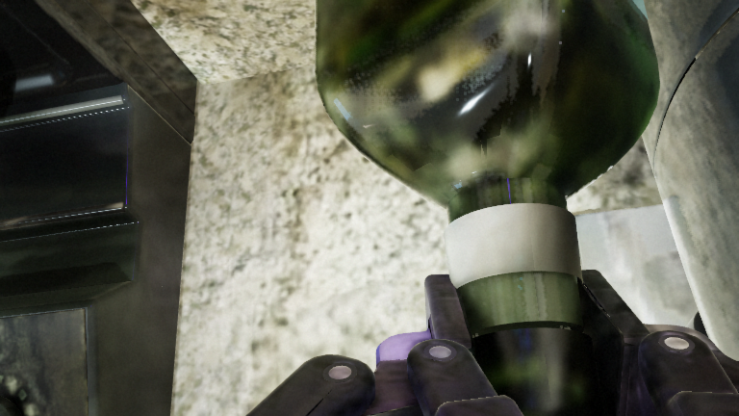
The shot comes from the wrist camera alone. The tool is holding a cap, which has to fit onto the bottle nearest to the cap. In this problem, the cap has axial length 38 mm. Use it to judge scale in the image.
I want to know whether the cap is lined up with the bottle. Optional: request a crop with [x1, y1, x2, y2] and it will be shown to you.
[420, 216, 620, 416]
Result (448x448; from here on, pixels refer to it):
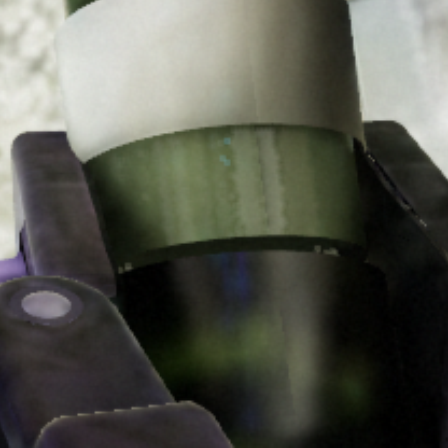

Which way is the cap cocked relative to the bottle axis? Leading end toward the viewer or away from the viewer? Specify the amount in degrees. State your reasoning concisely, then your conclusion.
If it were straight, the cap would be seen about 79° from end-on
It's seen about 75° from end-on
Its back end leans 79 - 75 = 4° toward the viewer, so its leading end points away from the viewer
So: away, 4 degrees

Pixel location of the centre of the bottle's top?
(230, 268)

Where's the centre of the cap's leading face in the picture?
(231, 295)

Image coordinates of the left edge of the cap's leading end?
(81, 306)

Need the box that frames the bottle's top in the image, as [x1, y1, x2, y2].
[96, 235, 369, 296]

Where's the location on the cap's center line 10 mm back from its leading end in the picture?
(243, 394)

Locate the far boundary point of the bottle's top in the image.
(233, 294)

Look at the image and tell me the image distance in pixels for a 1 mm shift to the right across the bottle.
10.0

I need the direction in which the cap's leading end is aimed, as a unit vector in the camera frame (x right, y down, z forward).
[-0.02, -0.89, 0.45]

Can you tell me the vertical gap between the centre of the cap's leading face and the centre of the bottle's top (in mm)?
2.6 mm

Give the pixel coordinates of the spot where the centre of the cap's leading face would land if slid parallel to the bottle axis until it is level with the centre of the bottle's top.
(227, 269)

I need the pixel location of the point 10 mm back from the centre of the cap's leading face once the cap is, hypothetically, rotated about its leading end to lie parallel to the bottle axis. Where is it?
(244, 395)
